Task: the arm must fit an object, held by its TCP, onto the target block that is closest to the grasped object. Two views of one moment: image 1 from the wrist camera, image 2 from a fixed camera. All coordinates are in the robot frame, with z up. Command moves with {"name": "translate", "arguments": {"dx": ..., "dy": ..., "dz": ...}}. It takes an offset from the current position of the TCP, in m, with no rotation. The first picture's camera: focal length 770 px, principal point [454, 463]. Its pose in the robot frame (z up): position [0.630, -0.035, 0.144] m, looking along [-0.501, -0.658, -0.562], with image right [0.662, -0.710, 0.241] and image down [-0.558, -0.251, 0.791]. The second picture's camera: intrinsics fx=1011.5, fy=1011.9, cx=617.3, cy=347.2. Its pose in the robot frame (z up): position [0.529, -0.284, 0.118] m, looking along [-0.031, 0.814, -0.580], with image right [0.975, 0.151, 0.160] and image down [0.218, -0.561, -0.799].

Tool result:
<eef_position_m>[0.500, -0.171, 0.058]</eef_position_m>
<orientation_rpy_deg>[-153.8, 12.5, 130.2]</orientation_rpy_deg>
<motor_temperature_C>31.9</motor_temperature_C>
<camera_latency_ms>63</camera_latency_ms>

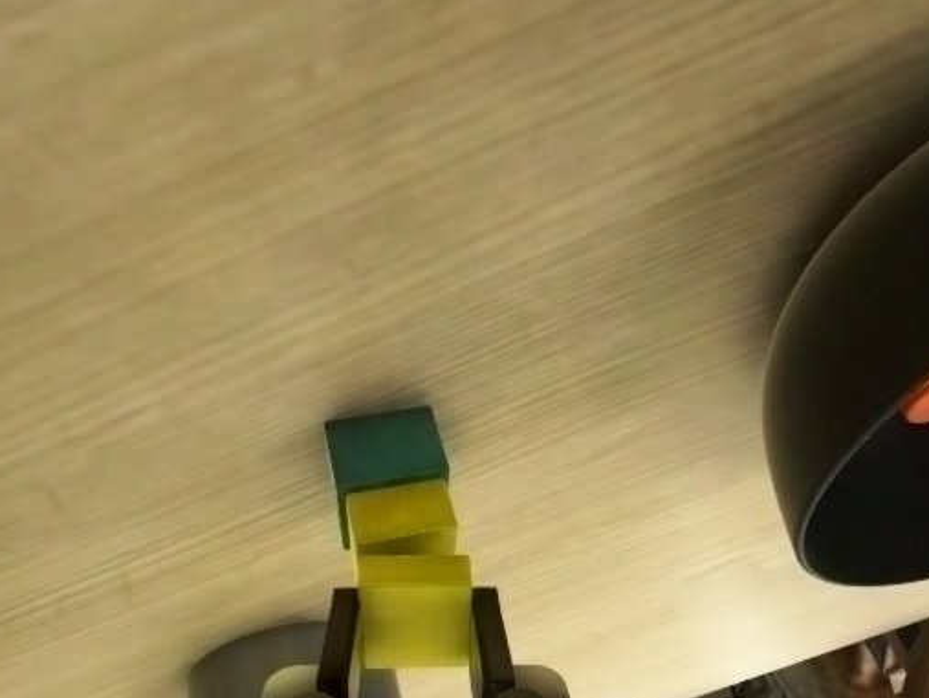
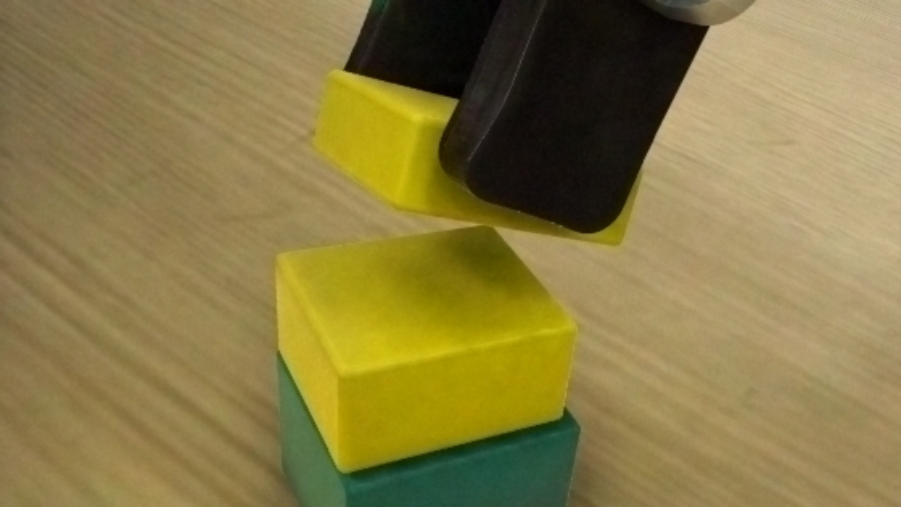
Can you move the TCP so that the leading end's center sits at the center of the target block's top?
{"name": "translate", "arguments": {"dx": -0.004, "dy": -0.003, "dz": -0.012}}
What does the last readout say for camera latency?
63 ms
